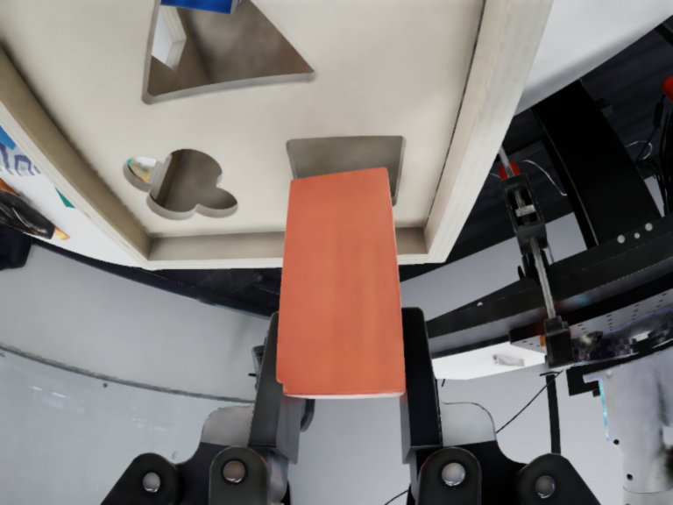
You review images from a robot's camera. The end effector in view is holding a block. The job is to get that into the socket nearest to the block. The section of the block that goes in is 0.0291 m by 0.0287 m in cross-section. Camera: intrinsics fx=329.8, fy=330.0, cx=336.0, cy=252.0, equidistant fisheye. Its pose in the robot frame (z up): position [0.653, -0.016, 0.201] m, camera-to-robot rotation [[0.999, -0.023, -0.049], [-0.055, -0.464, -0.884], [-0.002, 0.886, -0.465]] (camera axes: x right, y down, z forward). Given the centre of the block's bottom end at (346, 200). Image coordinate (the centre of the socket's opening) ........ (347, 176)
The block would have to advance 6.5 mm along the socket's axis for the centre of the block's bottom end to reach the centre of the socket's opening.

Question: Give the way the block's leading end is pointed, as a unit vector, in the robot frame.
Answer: [-0.01, 0.01, -1.00]

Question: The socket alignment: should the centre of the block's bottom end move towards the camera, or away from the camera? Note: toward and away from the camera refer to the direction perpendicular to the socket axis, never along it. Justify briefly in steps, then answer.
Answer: Leading end at (346, 200), socket at (347, 176)
Gap along the axis ≈ 6.5 mm
Pushed straight in, it lands at (346, 184)
Its miss has a component of 8.1 px away from the camera
Scale that way ≈ 1.95 px/mm
Offset = 8.1 / 1.95 = 4.2 mm
=> towards

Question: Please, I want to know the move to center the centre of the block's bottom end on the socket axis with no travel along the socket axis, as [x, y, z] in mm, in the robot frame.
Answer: [0.6, 4.1, 0.0]

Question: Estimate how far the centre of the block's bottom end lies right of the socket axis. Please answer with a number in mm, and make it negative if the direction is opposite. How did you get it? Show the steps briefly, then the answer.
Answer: Leading end at (346, 200), socket at (347, 176)
Gap along the axis ≈ 6.5 mm
Pushed straight in, it lands at (346, 184)
Its miss has a component of 1.6 px left
Scale that way ≈ 3.04 px/mm
Offset = 1.6 / 3.04 = 0.5 mm
=> -0.5

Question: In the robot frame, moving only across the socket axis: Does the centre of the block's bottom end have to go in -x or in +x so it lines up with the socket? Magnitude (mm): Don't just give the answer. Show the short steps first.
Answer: Move right ≈ 0.5 mm, along [1.00, -0.02, 0.00]
Move away from the camera ≈ -4.1 mm, along [-0.02, -1.00, 0.00]
x: 0.5 × 1.0 + -4.1 × -0.02 = 0.6 mm
=> 0.6 mm +x

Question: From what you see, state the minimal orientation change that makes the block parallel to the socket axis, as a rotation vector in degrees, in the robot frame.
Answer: [-1, 0, 0]

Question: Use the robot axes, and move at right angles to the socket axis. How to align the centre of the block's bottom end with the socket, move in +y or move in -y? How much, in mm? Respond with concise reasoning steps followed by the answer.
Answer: Move right ≈ 0.5 mm, along [1.00, -0.02, 0.00]
Move away from the camera ≈ -4.1 mm, along [-0.02, -1.00, 0.00]
y: 0.5 × -0.02 + -4.1 × -1.0 = 4.1 mm
=> 4.1 mm +y

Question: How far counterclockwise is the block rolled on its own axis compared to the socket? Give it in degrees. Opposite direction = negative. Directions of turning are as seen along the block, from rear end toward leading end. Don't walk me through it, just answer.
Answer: 9

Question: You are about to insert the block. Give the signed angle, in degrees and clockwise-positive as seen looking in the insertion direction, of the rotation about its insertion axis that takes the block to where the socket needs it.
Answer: +9°

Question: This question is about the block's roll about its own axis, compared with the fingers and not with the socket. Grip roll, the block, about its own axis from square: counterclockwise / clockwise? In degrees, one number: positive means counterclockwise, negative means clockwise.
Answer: 7

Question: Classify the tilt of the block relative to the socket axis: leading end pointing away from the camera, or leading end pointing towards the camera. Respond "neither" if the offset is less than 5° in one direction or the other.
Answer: neither

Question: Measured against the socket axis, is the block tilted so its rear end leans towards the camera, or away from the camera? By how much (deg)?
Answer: 1° away
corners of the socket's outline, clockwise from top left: (284, 139), (406, 136), (395, 206), (301, 209)
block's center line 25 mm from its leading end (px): (348, 271)
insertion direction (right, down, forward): [0.00, -0.89, 0.46]
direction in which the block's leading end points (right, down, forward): [-0.01, -0.89, 0.45]
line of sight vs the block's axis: 54°
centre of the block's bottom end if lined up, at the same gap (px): (347, 192)
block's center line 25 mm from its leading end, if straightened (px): (347, 270)
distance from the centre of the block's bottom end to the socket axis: 4.2 mm
